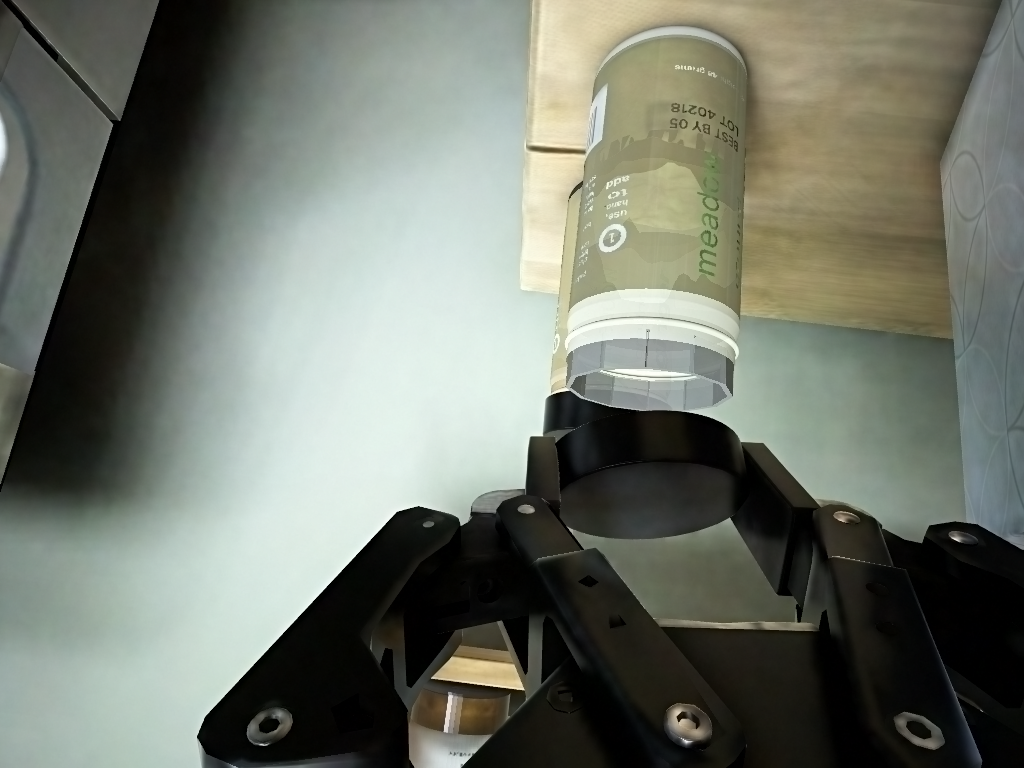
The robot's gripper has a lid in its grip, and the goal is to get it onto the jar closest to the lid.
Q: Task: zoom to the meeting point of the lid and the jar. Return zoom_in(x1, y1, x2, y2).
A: zoom_in(480, 270, 760, 550)
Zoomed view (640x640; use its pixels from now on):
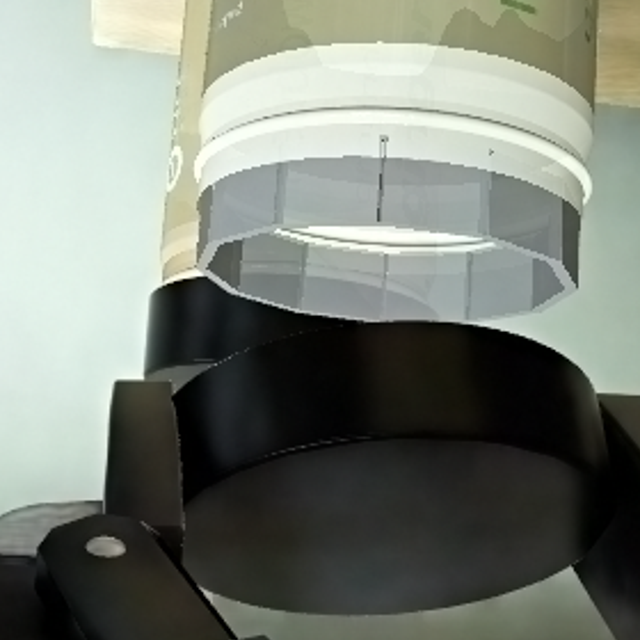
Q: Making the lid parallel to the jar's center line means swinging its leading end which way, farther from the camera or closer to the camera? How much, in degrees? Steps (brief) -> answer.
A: If it were straight, the lid would be seen about 81° from end-on
It's seen about 63° from end-on
Its back end leans 81 - 63 = 18° closer to the camera, so its leading end points farther from the camera
Answer: 18° closer
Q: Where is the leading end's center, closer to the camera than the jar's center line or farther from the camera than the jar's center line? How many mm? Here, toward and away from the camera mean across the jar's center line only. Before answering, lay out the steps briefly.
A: Leading end at (370, 433), jar at (380, 278)
Gap along the axis ≈ 18.6 mm
Pushed straight on, it lands at (380, 279)
Its miss has a component of 1.2 px farther from the camera
Scale that way ≈ 2.23 px/mm
Offset = 1.2 / 2.23 = 0.5 mm
Answer: 0.5 mm farther
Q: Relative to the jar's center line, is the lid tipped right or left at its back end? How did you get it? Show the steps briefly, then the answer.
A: Leading end at (370, 433)
10 mm back along its center line: (380, 512)
If it were straight, that would be at (364, 519)
The difference has a component of 15.0 px right
At about 9.02 px/mm, that's 15.0 / 9.02 = 1.7 mm
Its back end leans asin(1.7 / 10) = 10° that way, so its leading end points left
Answer: Right
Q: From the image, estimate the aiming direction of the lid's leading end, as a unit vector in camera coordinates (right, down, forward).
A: [0.01, -0.82, 0.57]
